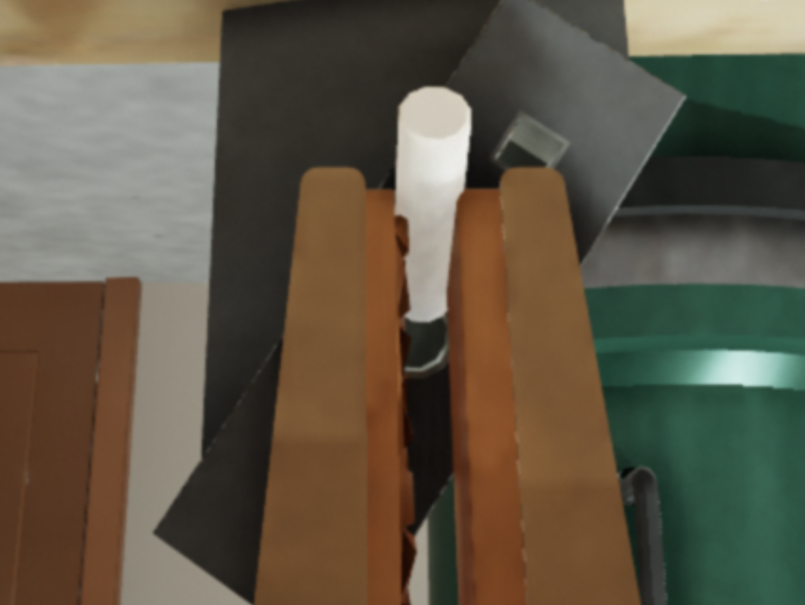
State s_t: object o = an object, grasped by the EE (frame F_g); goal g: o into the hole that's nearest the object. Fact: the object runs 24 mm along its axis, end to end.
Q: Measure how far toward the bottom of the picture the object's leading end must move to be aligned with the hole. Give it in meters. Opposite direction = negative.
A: 0.0027
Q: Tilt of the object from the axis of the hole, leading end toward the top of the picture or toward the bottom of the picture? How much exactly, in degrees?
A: Down, 28°
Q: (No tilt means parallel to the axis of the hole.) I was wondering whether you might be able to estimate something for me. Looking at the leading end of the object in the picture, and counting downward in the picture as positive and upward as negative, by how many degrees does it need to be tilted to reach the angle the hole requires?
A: -28°
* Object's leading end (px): (421, 296)
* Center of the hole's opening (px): (414, 333)
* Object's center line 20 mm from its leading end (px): (432, 144)
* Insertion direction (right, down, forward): [0.02, 0.24, 0.97]
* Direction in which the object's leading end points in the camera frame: [-0.01, 0.66, 0.75]
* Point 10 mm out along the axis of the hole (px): (415, 332)
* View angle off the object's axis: 29°
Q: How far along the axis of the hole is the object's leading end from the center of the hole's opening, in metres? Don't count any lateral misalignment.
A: Can't tell exactly when looking along the axis: probably 0.0040 to 0.0170 m. A look from the side would settle it.
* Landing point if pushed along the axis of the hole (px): (420, 298)
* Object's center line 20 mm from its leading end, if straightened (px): (425, 287)
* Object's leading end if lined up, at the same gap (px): (414, 332)
